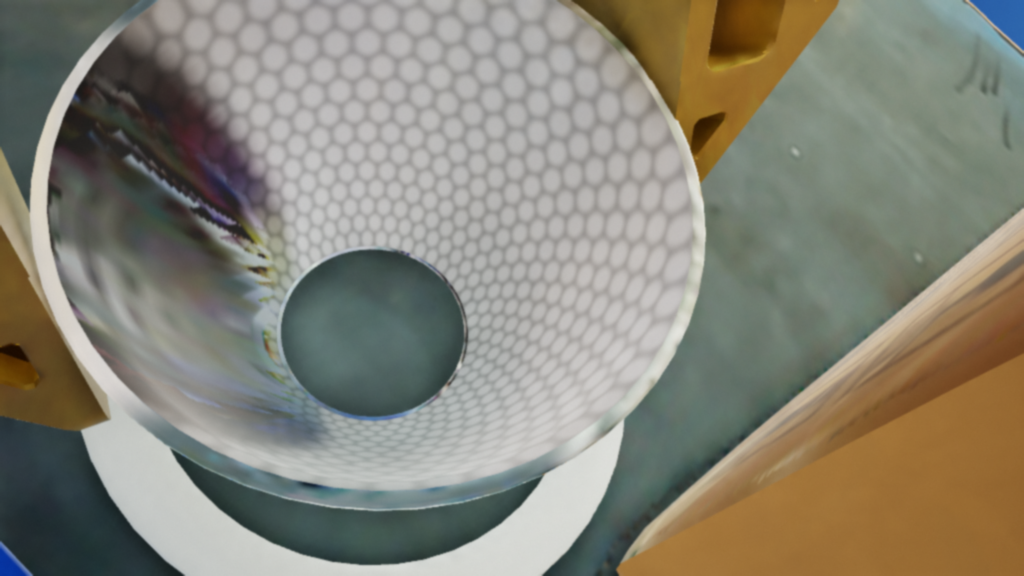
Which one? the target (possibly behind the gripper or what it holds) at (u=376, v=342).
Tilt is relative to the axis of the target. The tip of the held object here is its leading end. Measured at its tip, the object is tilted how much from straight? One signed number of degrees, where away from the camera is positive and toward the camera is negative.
+7°

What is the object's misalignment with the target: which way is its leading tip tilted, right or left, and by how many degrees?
Right, 6 degrees

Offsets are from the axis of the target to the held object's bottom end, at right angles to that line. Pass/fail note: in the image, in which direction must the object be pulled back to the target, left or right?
Right

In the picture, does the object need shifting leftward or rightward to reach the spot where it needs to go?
It needs shifting rightward.
